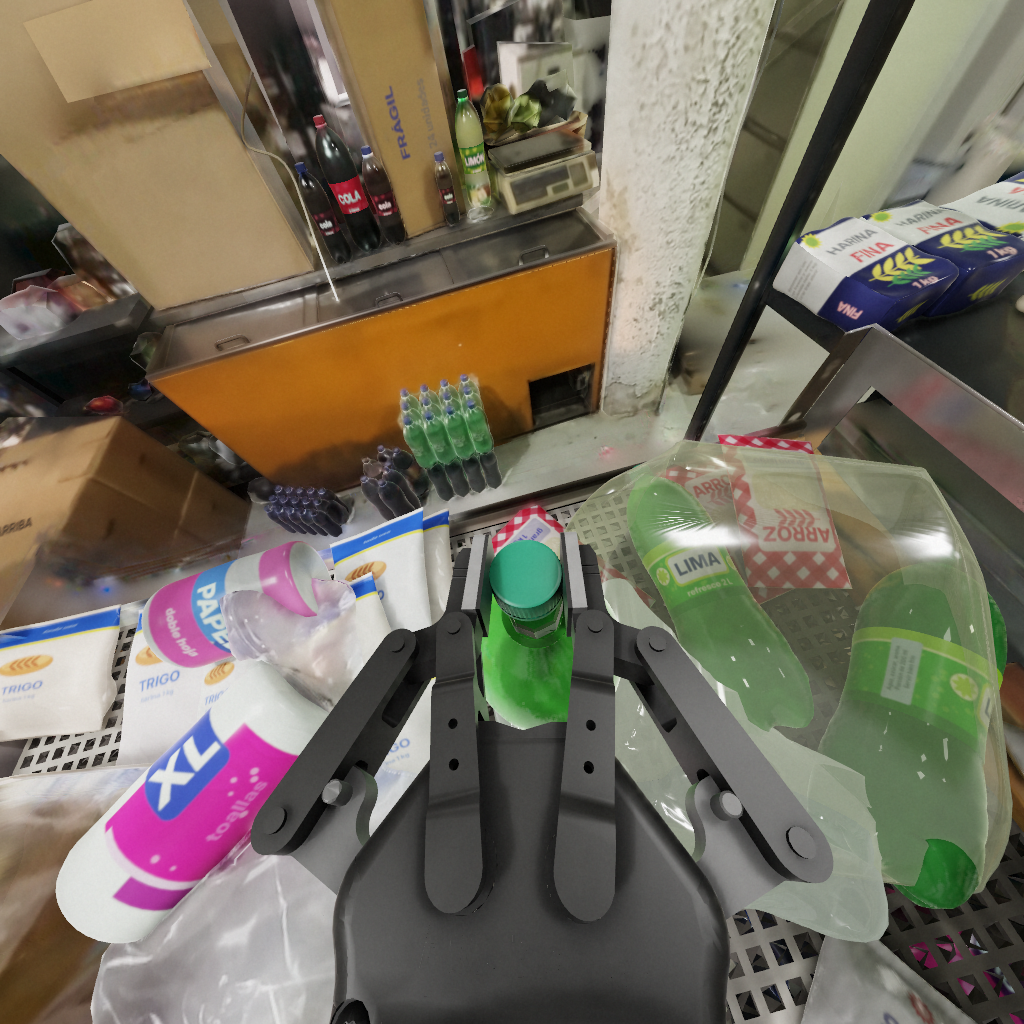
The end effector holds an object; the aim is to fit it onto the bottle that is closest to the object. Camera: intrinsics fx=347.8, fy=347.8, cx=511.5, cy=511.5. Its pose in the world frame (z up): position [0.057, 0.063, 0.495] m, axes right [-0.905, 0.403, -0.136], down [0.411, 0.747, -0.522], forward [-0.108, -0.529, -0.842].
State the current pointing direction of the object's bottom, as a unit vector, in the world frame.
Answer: [0.02, 0.01, -1.00]
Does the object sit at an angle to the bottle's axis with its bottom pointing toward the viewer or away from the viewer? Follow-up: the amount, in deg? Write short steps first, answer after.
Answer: Bottom at (528, 585)
10 mm back along its center line: (526, 577)
If it were straight, that would be at (526, 577)
The difference has a component of 0.2 px away from the viewer
At about 2.24 px/mm, that's 0.2 / 2.24 = 0.1 mm
Its top leans asin(0.1 / 10) = 1° that way, so its bottom points toward the viewer
Answer: Toward, 1°
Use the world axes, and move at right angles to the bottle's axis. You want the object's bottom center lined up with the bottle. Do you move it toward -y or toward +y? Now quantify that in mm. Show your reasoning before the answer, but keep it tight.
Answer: Move to the right ≈ 0.0 mm, along [-0.98, 0.18, 0.00]
Move away from the viewer ≈ -7.0 mm, along [-0.18, -0.98, 0.00]
y: 0.0 × 0.18 + -7.0 × -0.98 = 6.9 mm
Answer: +y, 6.9 mm
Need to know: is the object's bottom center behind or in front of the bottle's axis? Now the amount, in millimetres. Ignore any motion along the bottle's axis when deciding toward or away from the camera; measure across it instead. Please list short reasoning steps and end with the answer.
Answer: Bottom at (528, 585), bottle at (533, 602)
Gap along the axis ≈ 2.3 mm
Pushed straight on, it lands at (528, 587)
Its miss has a component of 15.2 px away from the viewer
Scale that way ≈ 2.18 px/mm
Offset = 15.2 / 2.18 = 7.0 mm
Answer: Behind, 7.0 mm
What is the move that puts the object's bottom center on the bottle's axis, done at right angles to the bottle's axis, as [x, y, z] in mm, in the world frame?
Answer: [1.2, 6.9, 0.0]
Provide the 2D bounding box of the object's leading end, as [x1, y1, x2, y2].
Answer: [493, 553, 563, 621]
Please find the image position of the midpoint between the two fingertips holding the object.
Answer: (526, 557)
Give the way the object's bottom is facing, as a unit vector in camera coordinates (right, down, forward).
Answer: [0.12, 0.53, 0.84]
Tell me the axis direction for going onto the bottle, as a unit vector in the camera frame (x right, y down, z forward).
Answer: [0.14, 0.52, 0.84]
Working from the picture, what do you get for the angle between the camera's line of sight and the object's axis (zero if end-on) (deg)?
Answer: 21°
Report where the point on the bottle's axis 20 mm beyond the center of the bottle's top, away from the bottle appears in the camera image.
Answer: (528, 586)
